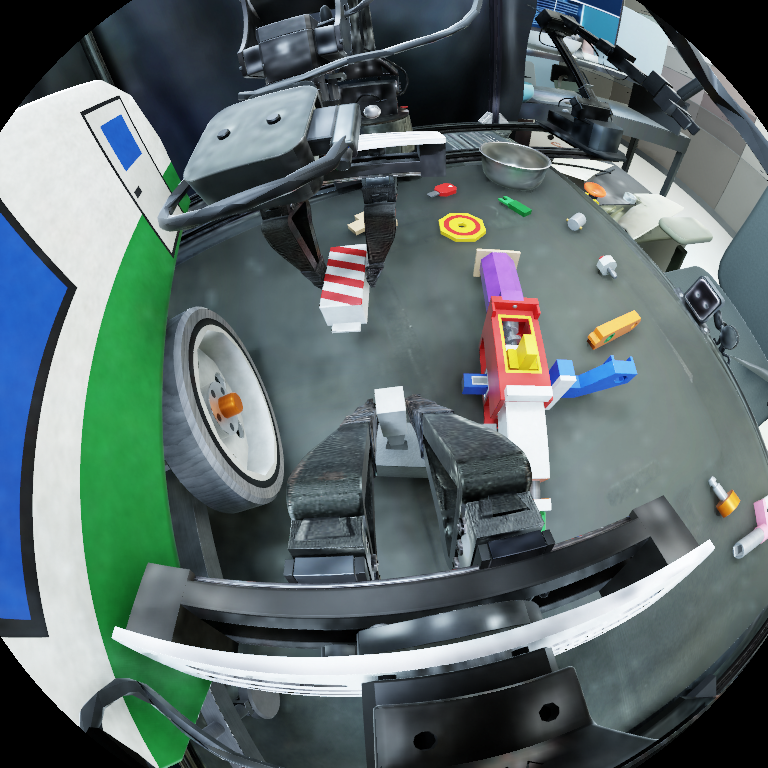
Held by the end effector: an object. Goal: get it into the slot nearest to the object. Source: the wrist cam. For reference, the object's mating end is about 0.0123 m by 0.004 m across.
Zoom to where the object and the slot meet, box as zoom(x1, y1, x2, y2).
zoom(360, 380, 460, 480)
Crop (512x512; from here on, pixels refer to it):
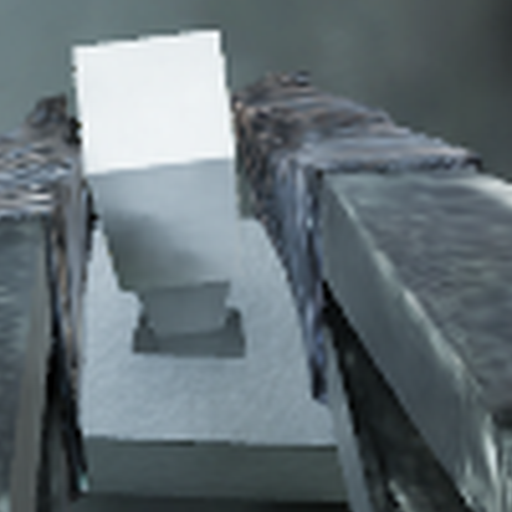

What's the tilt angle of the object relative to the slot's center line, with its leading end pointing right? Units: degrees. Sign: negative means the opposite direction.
-1.4

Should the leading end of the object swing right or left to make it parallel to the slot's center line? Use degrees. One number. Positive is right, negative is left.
1.4

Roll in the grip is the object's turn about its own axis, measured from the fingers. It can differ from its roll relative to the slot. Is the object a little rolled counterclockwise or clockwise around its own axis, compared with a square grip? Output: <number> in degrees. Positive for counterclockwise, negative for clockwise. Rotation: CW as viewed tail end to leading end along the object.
0.2

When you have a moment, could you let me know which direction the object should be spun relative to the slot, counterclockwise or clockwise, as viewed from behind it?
Clockwise

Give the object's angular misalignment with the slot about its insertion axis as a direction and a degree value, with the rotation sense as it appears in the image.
anticlockwise 9.6 deg

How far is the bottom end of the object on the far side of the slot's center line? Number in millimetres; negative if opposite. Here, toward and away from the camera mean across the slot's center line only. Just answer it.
-2

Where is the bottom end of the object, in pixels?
(188, 317)

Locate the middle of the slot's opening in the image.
(189, 332)

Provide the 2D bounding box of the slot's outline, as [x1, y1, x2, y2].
[131, 306, 246, 358]

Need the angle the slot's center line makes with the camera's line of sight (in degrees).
15.8 deg

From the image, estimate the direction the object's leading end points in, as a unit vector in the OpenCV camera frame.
[0.08, 0.45, 0.89]

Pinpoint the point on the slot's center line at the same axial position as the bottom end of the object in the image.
(182, 304)

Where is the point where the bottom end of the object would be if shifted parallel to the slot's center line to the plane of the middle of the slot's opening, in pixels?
(195, 344)
